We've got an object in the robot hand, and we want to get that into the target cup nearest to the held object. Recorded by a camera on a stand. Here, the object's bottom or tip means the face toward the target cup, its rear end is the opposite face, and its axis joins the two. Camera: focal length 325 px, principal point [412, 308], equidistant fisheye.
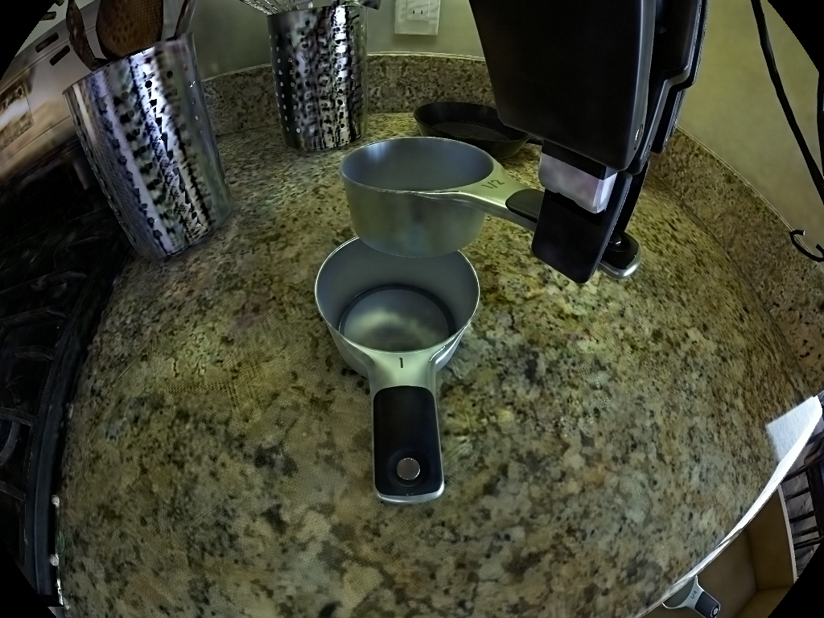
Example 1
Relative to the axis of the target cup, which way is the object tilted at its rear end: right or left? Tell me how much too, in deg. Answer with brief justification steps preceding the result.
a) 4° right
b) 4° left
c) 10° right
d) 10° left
Bottom at [418, 220]
30 mm back along its center line: [417, 166]
If it were straight, that would be at [422, 169]
The difference has a component of 4.4 px left
At about 2.17 px/mm, that's 4.4 / 2.17 = 2.0 mm
Its rear end leans asin(2.0 / 30) = 4° that way, so its bottom points right
Answer: b

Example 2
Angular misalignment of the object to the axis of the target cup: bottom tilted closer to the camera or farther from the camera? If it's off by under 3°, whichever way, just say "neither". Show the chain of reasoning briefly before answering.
Bottom at [418, 220]
30 mm back along its center line: [417, 166]
If it were straight, that would be at [422, 169]
The difference has a component of 2.6 px farther from the camera
At about 0.97 px/mm, that's 2.6 / 0.97 = 2.7 mm
Its rear end leans asin(2.7 / 30) = 5° that way, so its bottom points closer to the camera
Answer: closer

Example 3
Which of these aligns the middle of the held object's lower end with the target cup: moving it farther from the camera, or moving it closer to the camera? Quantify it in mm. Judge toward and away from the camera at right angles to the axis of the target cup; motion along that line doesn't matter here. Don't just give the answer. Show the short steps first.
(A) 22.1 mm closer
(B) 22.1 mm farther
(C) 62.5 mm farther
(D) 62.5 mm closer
Bottom at [418, 220], target cup at [397, 280]
Gap along the axis ≈ 22.9 mm
Pushed straight in, it lands at [415, 252]
Its miss has a component of 28.7 px farther from the camera
Scale that way ≈ 1.3 px/mm
Offset = 28.7 / 1.3 = 22.1 mm
Answer: A

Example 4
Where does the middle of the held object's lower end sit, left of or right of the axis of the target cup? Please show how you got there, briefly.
Bottom at [418, 220], target cup at [397, 280]
Gap along the axis ≈ 22.9 mm
Pushed straight in, it lands at [415, 252]
Its miss has a component of 16.4 px right
Scale that way ≈ 1.85 px/mm
Offset = 16.4 / 1.85 = 8.9 mm
Answer: right

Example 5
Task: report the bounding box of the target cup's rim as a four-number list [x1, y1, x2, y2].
[317, 229, 476, 351]

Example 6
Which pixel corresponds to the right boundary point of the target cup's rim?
[477, 285]

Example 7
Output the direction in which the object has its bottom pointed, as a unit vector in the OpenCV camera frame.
[0.02, 0.68, 0.73]

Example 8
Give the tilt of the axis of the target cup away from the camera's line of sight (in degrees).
43°
